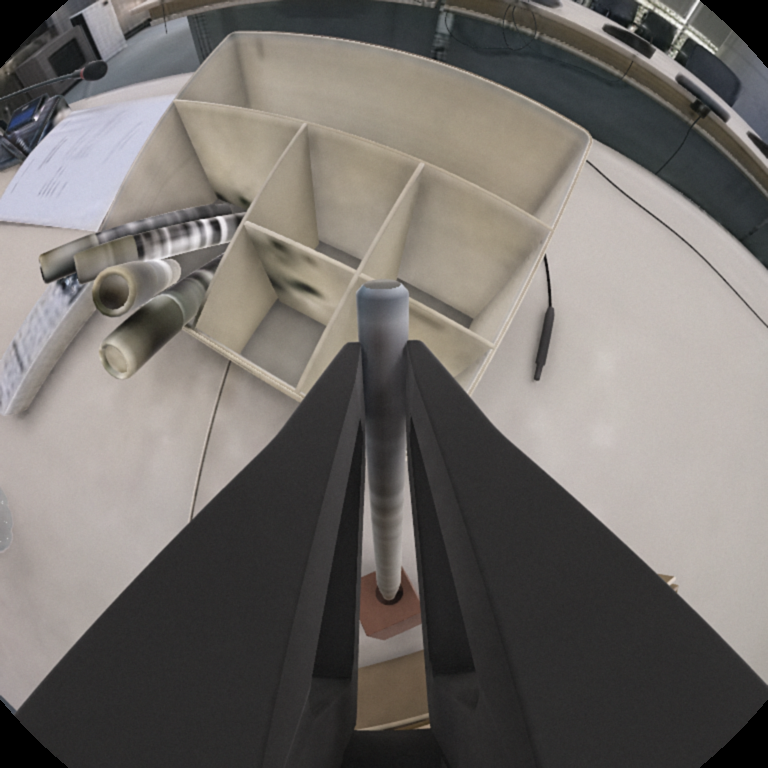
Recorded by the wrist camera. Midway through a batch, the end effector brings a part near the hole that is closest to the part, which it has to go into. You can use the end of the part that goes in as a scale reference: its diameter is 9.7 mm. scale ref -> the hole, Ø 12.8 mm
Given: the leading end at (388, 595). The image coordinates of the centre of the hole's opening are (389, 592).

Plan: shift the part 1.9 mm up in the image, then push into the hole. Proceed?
Not yet. Tilt the part's back end 10.1° left and 11.4° down in the image, pivoting on its leading end. Then make that move, and guide it straight in.

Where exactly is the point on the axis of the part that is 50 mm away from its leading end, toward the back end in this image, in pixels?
(387, 541)

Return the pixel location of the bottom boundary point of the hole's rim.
(389, 605)

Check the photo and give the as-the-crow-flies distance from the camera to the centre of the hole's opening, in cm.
16.5 cm

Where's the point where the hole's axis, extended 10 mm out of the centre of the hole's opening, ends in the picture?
(384, 588)

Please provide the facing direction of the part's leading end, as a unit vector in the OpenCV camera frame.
[0.02, 0.84, 0.54]

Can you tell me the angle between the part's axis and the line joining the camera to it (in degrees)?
21.9°

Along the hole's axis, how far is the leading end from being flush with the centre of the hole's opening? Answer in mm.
1.5 mm

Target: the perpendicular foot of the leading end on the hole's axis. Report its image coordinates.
(388, 591)

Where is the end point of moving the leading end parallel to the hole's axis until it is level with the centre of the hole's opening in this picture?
(389, 595)
